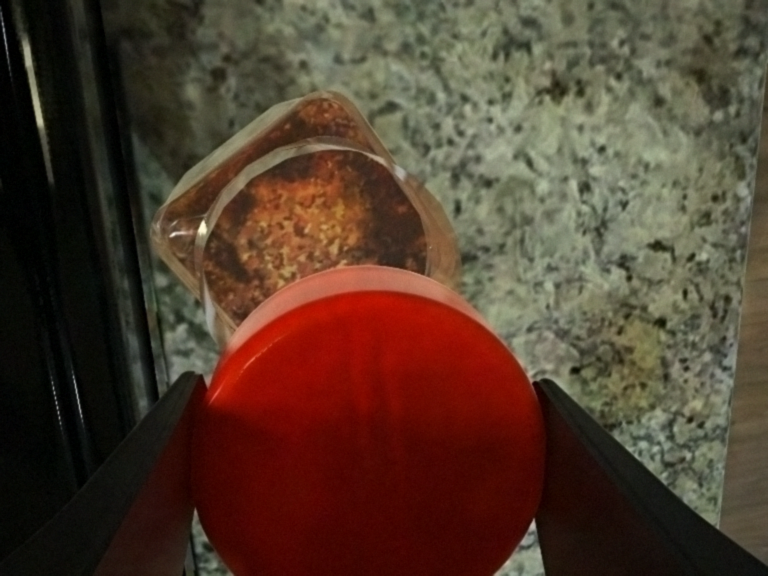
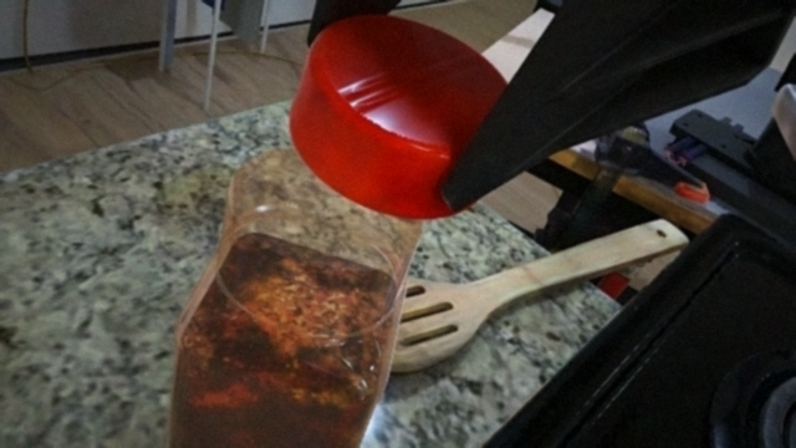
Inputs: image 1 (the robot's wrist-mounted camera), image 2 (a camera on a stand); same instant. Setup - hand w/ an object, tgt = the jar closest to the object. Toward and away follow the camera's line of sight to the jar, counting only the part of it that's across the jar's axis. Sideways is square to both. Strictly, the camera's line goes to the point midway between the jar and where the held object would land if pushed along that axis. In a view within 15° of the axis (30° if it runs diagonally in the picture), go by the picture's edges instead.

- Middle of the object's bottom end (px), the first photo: (364, 417)
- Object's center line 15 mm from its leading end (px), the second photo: (410, 98)
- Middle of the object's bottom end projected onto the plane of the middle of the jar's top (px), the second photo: (382, 174)
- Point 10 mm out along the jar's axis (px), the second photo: (337, 170)
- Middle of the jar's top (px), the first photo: (337, 285)
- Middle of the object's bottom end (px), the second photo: (392, 141)
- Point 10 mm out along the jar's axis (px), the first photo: (346, 299)
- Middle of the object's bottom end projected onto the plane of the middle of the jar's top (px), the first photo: (353, 392)
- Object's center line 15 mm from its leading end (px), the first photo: (370, 452)
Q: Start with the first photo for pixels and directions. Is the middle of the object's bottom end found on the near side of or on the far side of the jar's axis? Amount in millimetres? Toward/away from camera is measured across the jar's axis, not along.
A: 22 mm to the far side
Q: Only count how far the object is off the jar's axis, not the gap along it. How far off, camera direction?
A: 22 mm too far from the camera.
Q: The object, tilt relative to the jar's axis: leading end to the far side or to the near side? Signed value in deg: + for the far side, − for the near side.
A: 7
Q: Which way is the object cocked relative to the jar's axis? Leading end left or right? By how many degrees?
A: 5° right
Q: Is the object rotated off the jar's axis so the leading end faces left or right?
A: Right
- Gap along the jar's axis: 11 mm
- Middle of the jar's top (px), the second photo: (329, 202)
